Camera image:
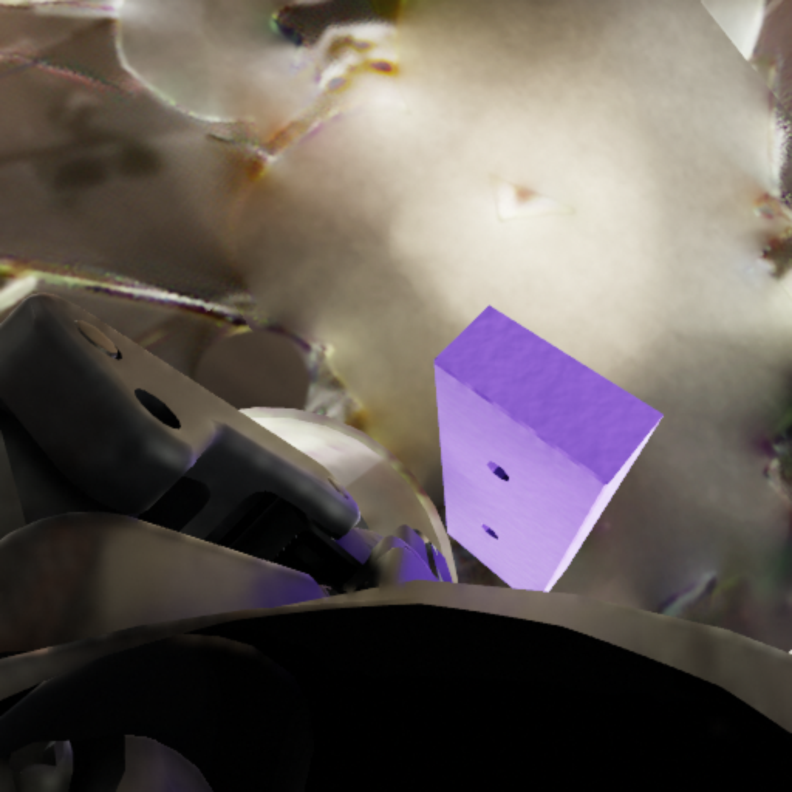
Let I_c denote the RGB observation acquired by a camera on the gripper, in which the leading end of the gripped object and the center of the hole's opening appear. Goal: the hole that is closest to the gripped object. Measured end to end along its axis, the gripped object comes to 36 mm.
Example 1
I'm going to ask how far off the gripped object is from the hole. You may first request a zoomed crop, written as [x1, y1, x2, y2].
[360, 430, 530, 600]
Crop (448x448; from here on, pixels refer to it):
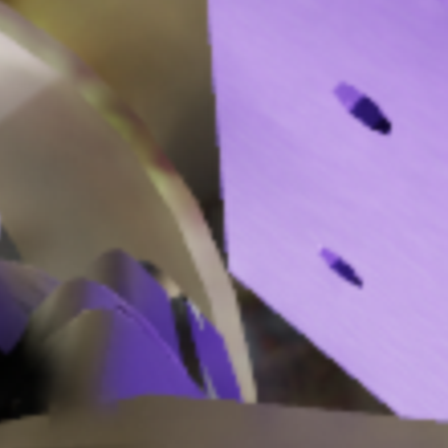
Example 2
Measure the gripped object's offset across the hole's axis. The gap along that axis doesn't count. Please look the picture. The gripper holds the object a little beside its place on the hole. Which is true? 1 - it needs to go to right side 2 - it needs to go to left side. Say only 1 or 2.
1
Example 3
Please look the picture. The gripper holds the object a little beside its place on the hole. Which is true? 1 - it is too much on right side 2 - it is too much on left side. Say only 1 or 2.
2
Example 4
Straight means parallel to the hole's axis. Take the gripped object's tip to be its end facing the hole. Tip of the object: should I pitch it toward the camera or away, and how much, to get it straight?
Toward, 8°
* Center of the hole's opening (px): [361, 107]
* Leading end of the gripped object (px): [159, 279]
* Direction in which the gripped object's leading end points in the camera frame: [0.63, -0.64, 0.43]
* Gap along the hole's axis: 27 mm
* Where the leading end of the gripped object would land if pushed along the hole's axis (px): [330, 87]
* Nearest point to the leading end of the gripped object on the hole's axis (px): [189, 303]
